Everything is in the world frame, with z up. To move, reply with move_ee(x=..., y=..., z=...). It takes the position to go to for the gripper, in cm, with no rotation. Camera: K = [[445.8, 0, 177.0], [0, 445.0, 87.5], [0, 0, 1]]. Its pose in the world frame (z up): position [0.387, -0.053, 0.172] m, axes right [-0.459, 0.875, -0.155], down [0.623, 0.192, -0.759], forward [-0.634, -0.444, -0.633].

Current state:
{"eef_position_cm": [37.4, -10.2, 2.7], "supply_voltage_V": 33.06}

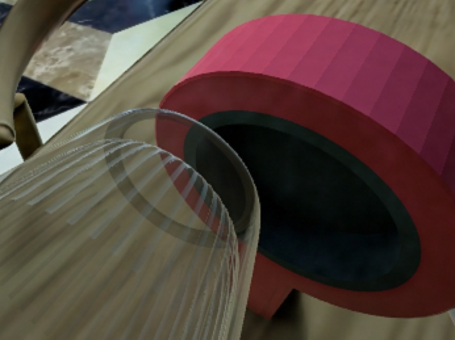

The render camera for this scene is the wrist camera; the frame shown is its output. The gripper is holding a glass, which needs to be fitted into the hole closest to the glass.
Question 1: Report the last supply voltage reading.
33.06 V
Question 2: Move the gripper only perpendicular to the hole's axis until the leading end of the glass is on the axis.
move_ee(x=37.8, y=-7.0, z=2.0)
